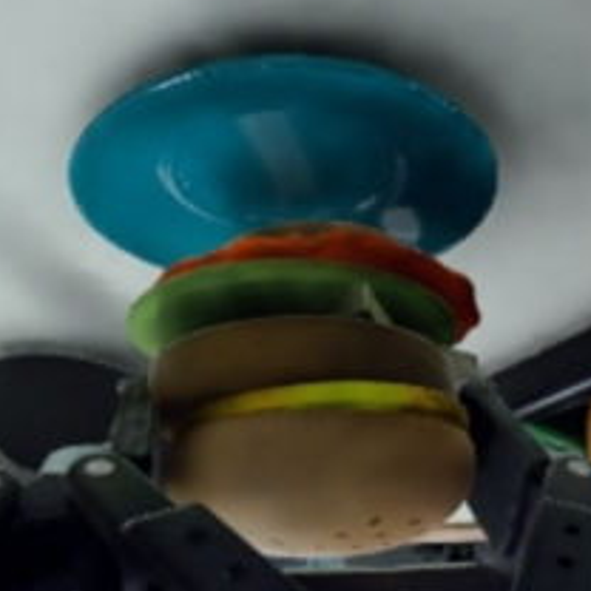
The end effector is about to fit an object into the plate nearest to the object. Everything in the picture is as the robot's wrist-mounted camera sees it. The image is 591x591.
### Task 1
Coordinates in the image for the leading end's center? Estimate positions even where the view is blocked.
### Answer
(311, 269)
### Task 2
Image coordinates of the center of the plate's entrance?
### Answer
(282, 203)
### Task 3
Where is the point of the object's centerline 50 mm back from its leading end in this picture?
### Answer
(317, 478)
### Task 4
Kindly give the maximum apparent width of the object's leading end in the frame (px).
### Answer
207 px
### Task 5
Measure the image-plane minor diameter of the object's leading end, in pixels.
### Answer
95 px
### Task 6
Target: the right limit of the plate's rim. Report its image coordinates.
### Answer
(482, 205)
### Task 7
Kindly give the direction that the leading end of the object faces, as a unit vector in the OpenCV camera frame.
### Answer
[0.04, -0.93, 0.37]
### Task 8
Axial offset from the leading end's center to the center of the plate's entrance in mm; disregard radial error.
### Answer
11.5 mm
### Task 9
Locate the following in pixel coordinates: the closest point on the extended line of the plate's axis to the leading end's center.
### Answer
(282, 247)
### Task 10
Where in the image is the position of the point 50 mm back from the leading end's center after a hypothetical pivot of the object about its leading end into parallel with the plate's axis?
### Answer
(310, 479)
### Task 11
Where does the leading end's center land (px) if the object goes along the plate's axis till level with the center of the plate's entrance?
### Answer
(310, 227)
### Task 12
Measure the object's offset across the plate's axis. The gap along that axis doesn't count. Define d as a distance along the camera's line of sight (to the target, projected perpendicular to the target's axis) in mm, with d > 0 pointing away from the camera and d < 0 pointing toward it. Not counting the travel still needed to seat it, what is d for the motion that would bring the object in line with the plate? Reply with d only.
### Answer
-11.8
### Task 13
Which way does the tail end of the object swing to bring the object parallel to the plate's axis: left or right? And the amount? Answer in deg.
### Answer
left, 2°
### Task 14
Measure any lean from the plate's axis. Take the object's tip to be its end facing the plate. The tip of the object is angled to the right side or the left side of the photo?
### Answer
It is angled to the left side.
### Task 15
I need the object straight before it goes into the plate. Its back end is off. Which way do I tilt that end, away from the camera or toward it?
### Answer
Away from the camera.
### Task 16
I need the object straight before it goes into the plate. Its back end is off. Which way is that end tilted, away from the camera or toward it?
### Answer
Toward the camera.
